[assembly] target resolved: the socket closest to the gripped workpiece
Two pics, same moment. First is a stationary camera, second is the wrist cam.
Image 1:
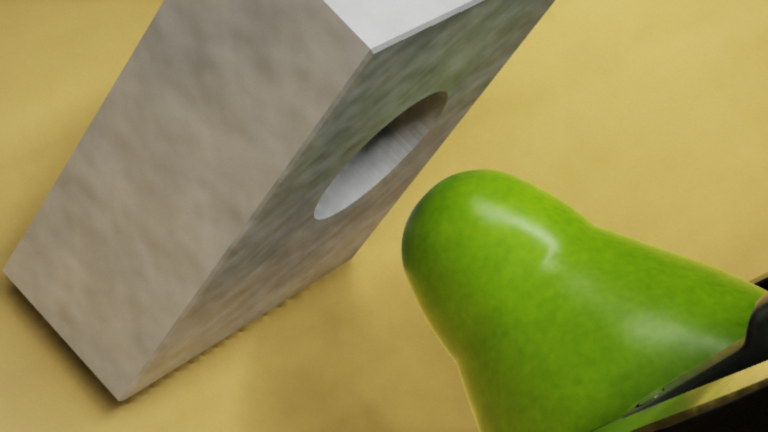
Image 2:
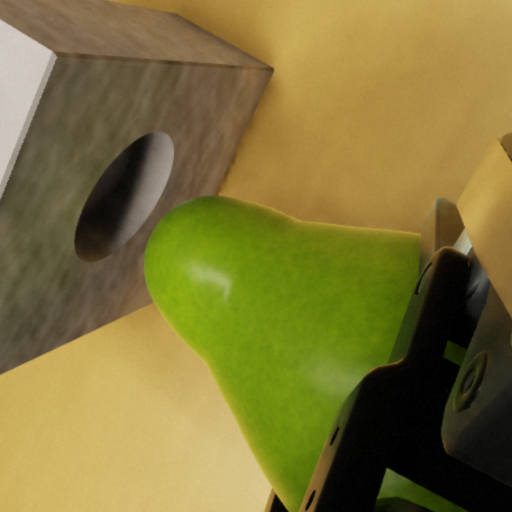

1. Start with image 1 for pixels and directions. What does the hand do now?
Shift the gripped workpiece 2.0 mm away from the camera. Then push it straight in.
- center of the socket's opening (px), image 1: (381, 156)
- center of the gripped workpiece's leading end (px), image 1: (428, 195)
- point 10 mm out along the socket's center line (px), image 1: (416, 192)
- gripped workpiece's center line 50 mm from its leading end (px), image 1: (612, 381)
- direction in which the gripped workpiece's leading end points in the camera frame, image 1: [-0.69, -0.70, 0.19]
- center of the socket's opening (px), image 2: (126, 198)
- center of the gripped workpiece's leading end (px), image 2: (162, 229)
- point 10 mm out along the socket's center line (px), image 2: (159, 219)
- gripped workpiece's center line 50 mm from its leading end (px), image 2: (345, 353)
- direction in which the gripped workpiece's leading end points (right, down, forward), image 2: [-0.81, -0.51, 0.30]
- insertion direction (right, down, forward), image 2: [-0.82, -0.50, 0.29]
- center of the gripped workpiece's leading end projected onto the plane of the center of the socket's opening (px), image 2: (120, 201)
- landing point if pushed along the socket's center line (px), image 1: (385, 149)

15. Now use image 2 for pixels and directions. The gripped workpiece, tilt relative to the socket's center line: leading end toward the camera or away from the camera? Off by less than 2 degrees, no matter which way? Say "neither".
neither

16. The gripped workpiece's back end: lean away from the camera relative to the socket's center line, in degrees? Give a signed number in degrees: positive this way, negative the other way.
-0.9
